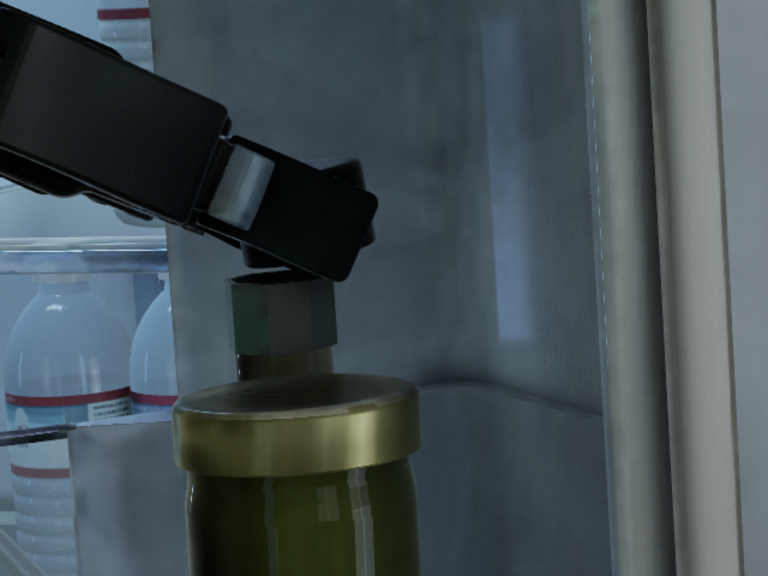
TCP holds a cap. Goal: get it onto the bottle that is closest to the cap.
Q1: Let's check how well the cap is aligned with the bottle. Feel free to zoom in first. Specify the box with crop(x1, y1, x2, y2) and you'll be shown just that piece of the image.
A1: crop(180, 120, 450, 390)
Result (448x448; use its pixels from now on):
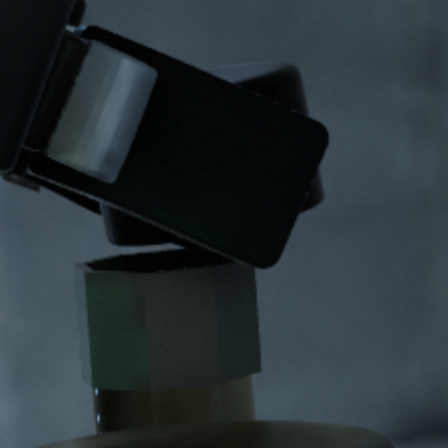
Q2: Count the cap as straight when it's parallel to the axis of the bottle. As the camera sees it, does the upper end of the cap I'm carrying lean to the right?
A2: No
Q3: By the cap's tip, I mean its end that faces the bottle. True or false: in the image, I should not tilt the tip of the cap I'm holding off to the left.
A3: False
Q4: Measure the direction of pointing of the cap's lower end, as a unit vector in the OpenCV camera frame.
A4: [0.18, 0.97, 0.14]
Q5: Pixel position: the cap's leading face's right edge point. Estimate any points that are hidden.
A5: (326, 201)
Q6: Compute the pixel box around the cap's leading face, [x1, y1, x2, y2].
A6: [108, 197, 326, 247]
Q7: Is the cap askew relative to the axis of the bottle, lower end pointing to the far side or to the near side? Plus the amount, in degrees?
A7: 1° to the far side
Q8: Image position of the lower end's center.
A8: (216, 222)
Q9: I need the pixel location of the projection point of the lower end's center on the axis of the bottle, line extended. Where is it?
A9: (160, 226)
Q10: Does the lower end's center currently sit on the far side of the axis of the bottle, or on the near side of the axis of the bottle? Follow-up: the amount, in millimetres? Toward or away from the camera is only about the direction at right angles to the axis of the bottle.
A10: Can't tell exactly from this view: probably between 3 mm to the near side and 8 mm to the far side. I'd look again from closer, or from another side.
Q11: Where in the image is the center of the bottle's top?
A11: (163, 259)
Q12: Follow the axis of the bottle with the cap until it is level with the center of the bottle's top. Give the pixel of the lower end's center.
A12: (219, 255)
